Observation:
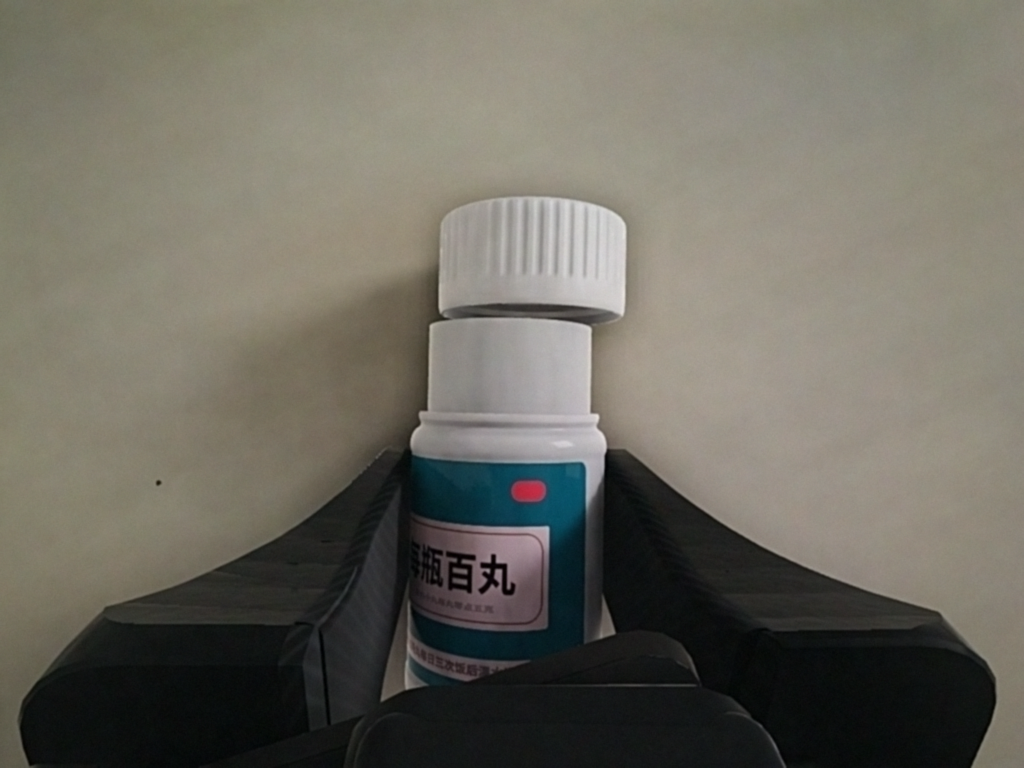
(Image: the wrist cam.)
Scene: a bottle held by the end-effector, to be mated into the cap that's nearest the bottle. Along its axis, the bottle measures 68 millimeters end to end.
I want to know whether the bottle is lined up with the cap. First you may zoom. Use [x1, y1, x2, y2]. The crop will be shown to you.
[170, 210, 720, 760]
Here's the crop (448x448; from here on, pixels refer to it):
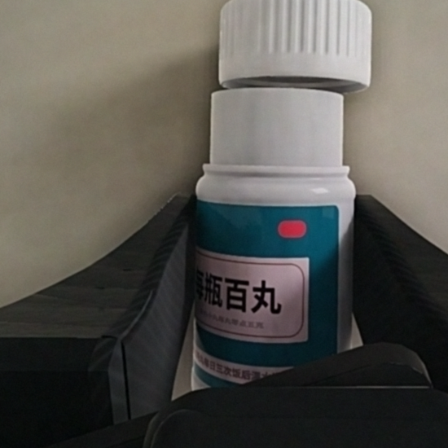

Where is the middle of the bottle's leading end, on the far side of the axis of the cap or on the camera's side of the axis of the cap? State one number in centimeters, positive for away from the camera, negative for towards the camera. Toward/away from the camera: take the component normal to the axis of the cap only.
-0.2

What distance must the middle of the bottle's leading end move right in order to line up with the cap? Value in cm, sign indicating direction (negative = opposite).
0.4

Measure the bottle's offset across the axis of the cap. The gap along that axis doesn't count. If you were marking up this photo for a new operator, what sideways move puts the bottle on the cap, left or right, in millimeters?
Right, 4 mm
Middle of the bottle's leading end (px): (277, 96)
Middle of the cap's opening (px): (294, 86)
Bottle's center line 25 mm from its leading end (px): (275, 204)
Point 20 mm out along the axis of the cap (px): (292, 171)
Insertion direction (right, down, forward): [0.02, -1.00, 0.02]
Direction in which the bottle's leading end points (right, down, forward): [0.02, -1.00, 0.03]
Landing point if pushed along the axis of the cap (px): (277, 85)
